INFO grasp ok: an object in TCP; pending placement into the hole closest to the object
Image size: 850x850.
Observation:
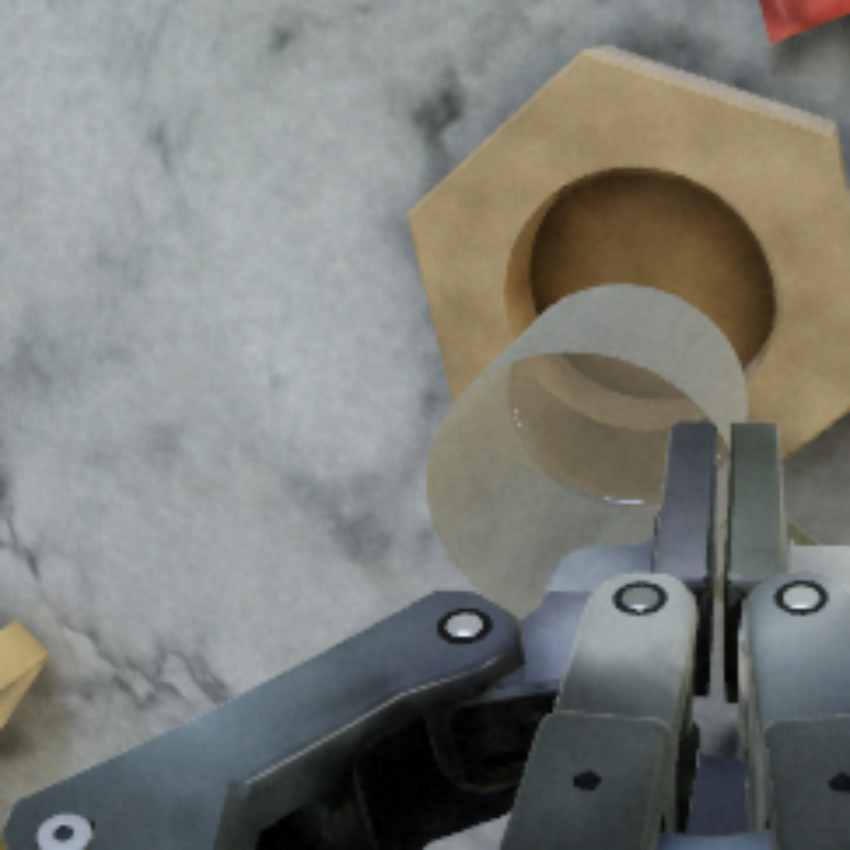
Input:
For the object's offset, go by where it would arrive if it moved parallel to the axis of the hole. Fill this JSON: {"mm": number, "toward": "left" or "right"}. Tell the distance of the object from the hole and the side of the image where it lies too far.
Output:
{"mm": 1, "toward": "left"}
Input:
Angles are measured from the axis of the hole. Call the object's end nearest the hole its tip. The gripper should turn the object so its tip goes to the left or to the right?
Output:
So the tip goes to the right.
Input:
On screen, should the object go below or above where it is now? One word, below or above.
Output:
above
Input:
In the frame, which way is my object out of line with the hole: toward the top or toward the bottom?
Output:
bottom
